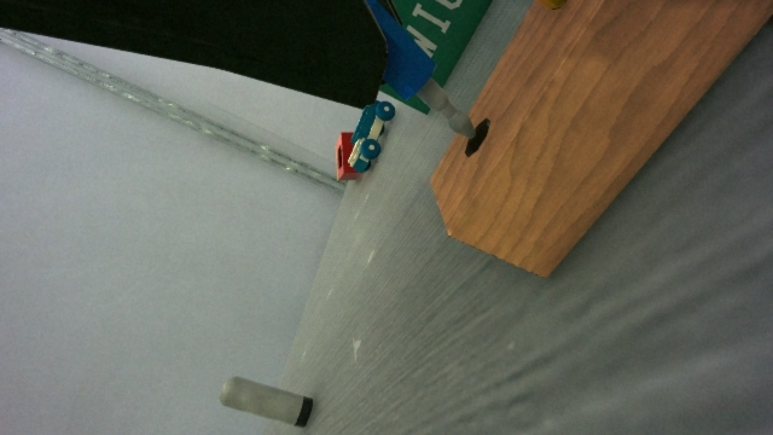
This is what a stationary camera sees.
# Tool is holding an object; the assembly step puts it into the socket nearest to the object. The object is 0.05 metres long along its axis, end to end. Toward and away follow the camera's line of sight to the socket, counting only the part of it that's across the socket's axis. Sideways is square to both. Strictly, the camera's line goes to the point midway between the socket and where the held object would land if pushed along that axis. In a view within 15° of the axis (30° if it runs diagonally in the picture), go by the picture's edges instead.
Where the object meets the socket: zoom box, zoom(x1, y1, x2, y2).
zoom(350, 20, 530, 200)
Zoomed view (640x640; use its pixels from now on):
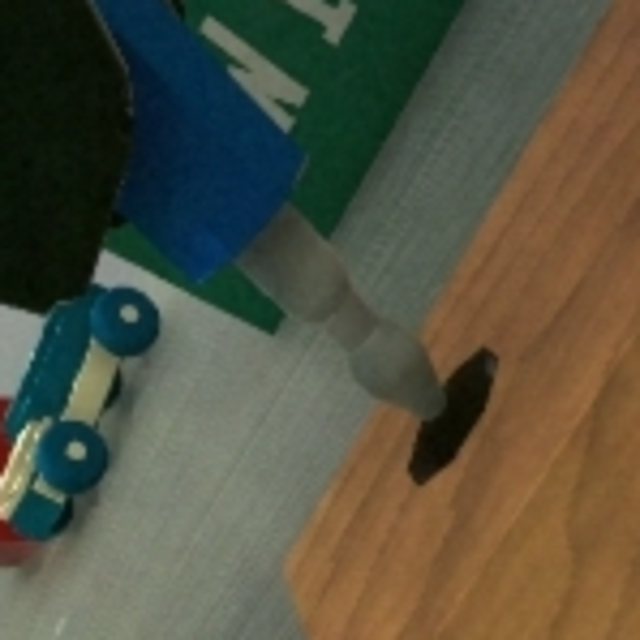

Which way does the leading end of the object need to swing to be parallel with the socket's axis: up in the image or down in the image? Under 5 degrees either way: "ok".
up

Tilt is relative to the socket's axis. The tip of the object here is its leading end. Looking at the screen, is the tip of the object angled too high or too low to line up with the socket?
Too low

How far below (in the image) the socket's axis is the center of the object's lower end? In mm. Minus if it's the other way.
+0.1

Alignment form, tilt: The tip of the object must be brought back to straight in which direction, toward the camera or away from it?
The tip must be brought back 7° toward the camera.

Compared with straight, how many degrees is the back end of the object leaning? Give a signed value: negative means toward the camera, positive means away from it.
-7°
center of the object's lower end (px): [438, 411]
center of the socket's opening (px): [451, 417]
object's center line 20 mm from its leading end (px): [210, 182]
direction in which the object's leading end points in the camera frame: [0.74, 0.56, 0.38]
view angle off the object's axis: 66 degrees
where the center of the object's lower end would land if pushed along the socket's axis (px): [451, 418]
